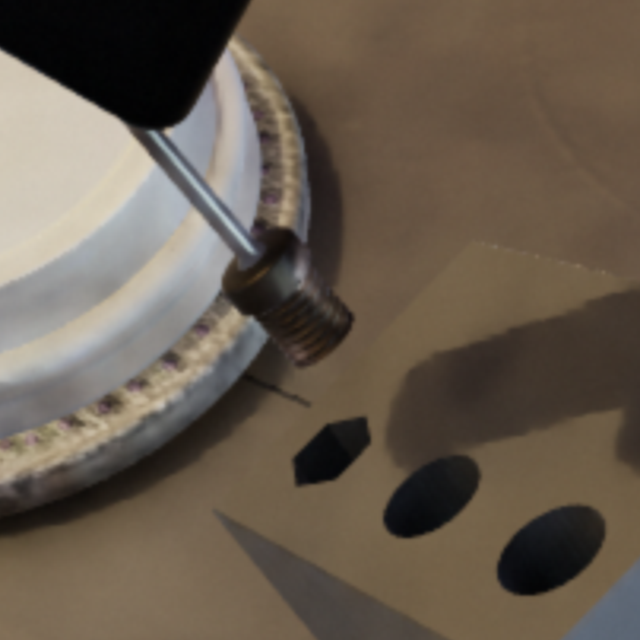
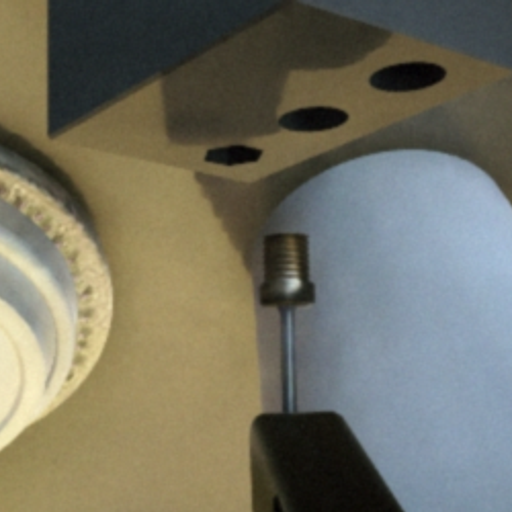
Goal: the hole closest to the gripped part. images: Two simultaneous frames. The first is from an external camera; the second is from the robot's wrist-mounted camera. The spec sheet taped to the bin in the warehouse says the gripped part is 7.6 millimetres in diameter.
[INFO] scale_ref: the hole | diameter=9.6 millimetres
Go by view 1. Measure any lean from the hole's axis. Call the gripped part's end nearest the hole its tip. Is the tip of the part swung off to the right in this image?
Yes.
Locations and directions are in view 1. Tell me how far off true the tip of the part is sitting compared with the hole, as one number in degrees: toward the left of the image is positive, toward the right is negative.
-4.4°
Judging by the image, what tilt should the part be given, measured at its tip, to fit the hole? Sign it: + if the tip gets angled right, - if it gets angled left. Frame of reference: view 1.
-4.4°
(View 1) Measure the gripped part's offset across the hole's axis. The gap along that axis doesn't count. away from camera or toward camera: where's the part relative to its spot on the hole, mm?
away from camera, 5.0 mm
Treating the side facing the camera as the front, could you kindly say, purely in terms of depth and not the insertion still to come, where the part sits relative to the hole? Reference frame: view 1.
Behind it
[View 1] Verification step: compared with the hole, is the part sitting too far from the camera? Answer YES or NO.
YES
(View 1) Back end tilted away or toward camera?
away
